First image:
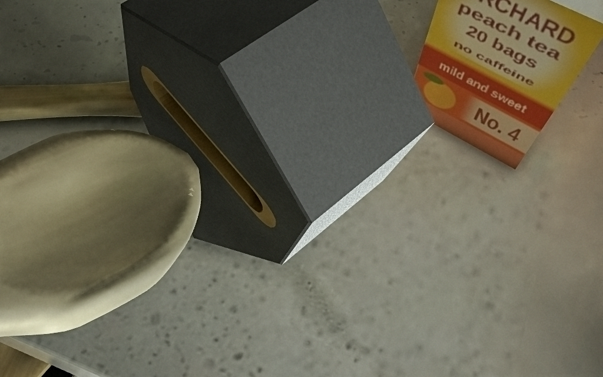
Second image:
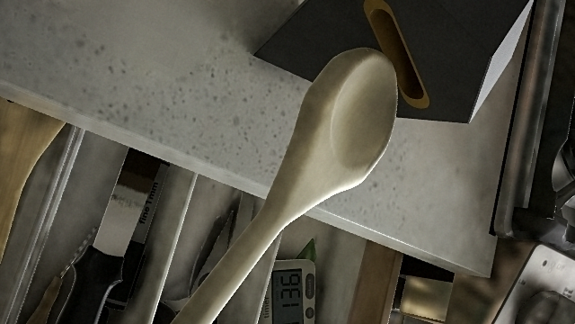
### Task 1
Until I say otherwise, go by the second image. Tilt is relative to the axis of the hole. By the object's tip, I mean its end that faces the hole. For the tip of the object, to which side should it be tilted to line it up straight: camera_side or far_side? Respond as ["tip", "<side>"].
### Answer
["tip", "camera_side"]
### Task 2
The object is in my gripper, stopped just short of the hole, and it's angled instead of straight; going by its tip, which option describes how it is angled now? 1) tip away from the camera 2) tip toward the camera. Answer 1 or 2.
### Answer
1
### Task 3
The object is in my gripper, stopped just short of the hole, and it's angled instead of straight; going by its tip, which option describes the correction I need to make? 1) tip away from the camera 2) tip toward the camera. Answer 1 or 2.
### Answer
2
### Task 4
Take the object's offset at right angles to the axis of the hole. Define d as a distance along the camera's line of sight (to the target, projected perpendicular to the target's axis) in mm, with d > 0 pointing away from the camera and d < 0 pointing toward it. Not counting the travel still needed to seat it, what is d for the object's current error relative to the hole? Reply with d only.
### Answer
2.2
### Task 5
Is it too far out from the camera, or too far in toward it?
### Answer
Too far out from the camera, 2.2 mm.
